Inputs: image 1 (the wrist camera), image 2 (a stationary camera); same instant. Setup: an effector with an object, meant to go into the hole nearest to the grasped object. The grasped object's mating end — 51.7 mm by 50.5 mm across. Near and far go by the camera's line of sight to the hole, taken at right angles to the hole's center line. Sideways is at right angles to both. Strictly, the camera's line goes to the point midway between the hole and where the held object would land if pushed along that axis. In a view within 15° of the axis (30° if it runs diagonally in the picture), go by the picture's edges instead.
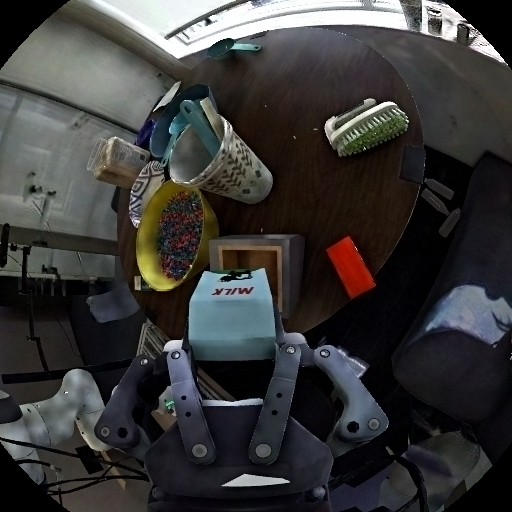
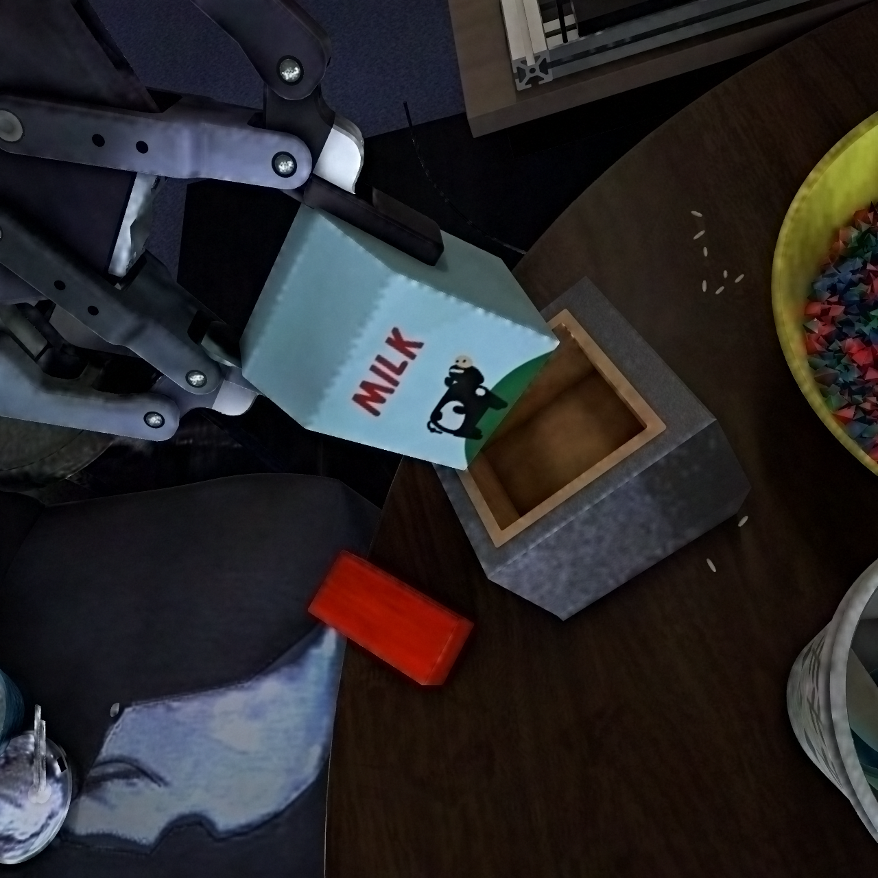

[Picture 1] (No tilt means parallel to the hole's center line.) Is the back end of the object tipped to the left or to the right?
right
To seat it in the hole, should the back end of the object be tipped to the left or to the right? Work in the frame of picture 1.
left
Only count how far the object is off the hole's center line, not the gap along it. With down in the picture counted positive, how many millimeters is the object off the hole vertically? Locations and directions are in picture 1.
8.5 mm
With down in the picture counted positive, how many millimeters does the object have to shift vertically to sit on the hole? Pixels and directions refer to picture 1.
-8.5 mm
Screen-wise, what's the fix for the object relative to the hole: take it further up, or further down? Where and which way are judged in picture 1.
Take it further up on the screen.
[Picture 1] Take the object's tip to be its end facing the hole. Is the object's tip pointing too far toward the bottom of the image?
No
